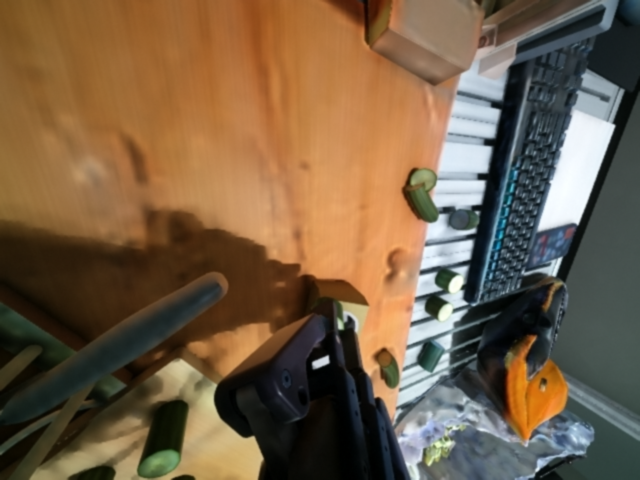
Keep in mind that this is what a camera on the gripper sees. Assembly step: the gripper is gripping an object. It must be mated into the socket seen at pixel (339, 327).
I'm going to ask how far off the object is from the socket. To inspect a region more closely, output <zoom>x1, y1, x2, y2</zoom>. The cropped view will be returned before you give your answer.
<zoom>260, 250, 390, 380</zoom>
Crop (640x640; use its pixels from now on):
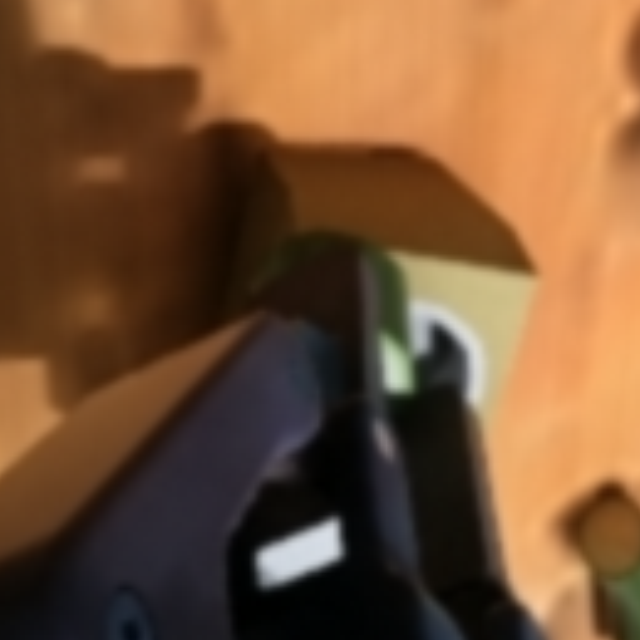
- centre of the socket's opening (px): [390, 381]
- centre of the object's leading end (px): [328, 297]
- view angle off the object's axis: 37°
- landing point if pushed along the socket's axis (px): [326, 286]

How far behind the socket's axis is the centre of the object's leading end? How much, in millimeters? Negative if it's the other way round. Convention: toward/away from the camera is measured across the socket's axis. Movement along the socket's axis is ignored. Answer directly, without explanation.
-25

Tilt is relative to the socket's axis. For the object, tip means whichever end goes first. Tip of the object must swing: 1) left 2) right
1

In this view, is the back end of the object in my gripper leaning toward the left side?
Yes

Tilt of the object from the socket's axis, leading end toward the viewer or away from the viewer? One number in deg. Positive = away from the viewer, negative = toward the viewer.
-2
